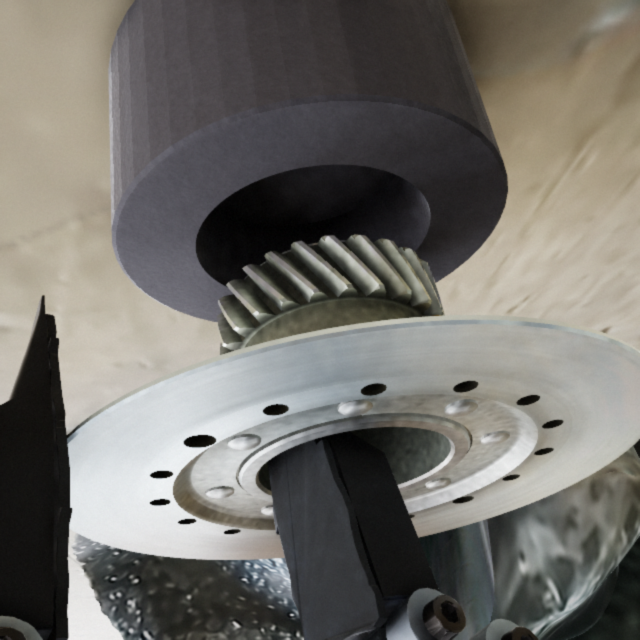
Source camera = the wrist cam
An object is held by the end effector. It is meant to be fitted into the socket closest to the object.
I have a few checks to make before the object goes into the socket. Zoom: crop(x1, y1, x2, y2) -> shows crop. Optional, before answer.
crop(70, 90, 460, 480)
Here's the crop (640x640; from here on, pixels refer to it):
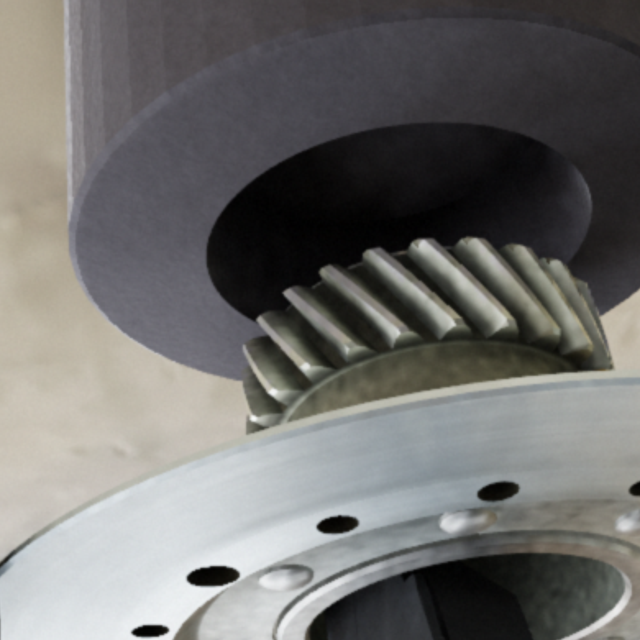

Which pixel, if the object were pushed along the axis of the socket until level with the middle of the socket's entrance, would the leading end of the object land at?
(411, 297)

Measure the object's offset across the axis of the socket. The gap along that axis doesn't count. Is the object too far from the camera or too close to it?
Too far from the camera, by 12.6 mm.

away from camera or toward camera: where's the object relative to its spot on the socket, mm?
away from camera, 12.6 mm

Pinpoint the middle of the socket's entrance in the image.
(401, 249)

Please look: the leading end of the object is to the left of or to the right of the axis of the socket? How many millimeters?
right, 0.2 mm

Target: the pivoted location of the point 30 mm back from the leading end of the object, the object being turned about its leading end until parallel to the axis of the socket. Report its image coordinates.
(457, 556)

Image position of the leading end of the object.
(419, 340)

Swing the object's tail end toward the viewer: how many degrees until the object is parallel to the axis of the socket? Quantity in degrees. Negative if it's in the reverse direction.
-6.2

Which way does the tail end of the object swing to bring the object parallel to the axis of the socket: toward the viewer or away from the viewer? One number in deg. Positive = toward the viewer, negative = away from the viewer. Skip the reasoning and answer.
-6.2

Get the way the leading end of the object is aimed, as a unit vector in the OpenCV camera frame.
[-0.14, -0.84, 0.53]

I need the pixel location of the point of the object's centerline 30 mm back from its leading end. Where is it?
(455, 547)

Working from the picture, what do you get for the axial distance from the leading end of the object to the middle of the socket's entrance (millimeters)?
6.8 mm
